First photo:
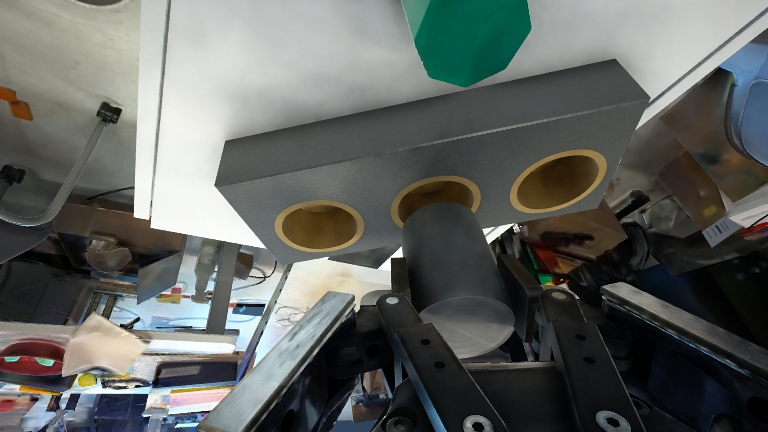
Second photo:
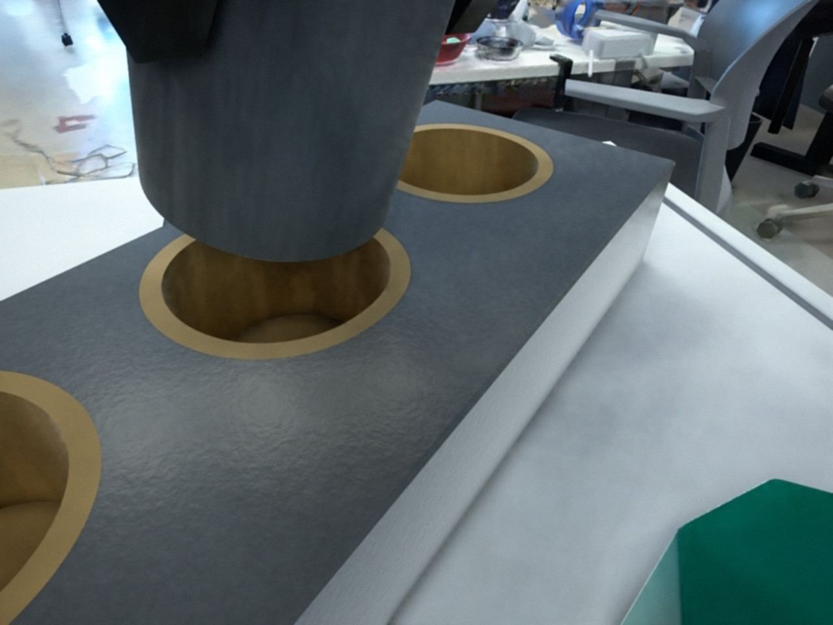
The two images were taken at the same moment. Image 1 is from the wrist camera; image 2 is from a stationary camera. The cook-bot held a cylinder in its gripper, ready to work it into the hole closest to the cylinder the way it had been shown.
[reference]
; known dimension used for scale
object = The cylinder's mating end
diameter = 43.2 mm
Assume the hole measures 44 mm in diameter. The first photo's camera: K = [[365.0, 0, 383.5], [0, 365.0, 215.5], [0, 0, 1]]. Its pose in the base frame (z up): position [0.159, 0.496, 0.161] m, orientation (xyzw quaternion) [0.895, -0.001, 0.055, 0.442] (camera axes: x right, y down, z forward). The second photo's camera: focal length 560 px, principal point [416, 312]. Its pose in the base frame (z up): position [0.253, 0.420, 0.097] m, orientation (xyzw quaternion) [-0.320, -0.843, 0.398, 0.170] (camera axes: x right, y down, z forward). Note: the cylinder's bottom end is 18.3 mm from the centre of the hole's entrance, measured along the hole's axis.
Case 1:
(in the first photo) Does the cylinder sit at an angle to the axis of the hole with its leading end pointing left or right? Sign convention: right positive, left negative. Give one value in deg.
0

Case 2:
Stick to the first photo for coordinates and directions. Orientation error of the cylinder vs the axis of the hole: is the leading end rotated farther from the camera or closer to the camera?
Farther

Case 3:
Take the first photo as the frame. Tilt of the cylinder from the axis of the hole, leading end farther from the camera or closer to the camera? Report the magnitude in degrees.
16° farther

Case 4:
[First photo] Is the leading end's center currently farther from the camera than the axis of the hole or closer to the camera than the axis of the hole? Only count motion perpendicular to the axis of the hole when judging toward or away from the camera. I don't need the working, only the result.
Closer

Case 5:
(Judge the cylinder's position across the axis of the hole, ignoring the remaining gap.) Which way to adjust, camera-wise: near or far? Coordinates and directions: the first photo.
Far.

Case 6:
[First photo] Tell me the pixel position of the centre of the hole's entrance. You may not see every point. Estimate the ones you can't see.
[435, 207]

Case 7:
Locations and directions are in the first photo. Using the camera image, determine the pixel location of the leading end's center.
[440, 233]

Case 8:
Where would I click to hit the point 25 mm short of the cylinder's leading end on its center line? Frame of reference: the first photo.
[447, 266]

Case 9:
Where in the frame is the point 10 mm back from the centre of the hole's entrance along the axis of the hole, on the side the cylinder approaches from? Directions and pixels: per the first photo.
[438, 221]

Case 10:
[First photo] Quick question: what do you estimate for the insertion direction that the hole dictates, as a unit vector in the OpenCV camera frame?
[-0.10, -0.79, 0.60]

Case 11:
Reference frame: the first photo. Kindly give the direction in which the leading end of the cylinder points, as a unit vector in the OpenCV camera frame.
[-0.02, -0.61, 0.80]

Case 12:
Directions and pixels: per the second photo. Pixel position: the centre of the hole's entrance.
[279, 268]

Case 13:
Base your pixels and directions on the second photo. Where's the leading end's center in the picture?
[272, 182]

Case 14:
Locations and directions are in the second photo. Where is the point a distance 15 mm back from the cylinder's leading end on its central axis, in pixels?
[280, 105]

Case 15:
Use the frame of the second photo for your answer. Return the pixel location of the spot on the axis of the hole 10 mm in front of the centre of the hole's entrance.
[272, 223]

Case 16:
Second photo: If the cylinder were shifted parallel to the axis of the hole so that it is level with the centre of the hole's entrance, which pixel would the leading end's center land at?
[284, 267]

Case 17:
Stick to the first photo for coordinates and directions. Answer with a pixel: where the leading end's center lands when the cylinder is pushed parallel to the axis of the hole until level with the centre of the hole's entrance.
[434, 206]

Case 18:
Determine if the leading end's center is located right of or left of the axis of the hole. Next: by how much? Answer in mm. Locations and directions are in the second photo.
1.0 mm right

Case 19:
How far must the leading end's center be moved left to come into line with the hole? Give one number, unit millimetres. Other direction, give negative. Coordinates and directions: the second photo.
+1.0

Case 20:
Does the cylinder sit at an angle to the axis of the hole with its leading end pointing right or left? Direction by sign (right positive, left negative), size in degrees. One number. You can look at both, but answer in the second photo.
-11
